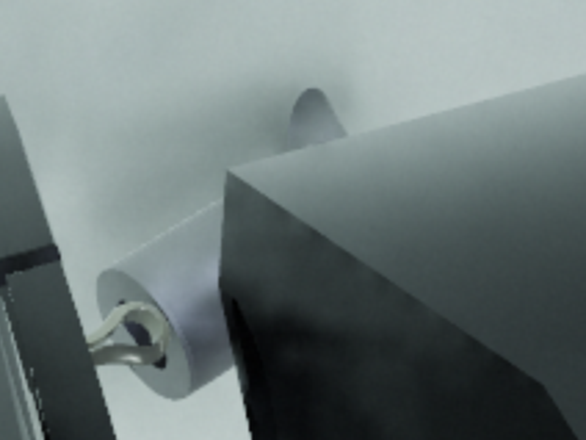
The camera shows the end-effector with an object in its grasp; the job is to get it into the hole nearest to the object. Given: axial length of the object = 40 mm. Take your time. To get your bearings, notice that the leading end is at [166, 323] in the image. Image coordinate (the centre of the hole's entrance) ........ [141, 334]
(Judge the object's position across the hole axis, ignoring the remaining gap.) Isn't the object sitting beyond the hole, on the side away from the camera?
No

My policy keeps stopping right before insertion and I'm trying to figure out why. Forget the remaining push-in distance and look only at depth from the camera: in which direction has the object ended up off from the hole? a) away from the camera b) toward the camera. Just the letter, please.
b

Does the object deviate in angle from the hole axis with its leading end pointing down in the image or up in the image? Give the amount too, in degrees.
Down, 10.5 degrees

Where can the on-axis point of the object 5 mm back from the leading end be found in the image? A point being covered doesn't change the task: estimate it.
[121, 339]

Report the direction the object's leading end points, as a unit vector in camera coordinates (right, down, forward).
[0.87, -0.28, 0.39]

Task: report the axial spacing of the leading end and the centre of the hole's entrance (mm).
0 mm

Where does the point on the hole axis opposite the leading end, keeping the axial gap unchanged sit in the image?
[141, 335]

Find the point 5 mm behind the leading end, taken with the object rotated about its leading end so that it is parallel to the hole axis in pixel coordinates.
[125, 348]

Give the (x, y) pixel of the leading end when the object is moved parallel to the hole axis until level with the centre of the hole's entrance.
[166, 322]
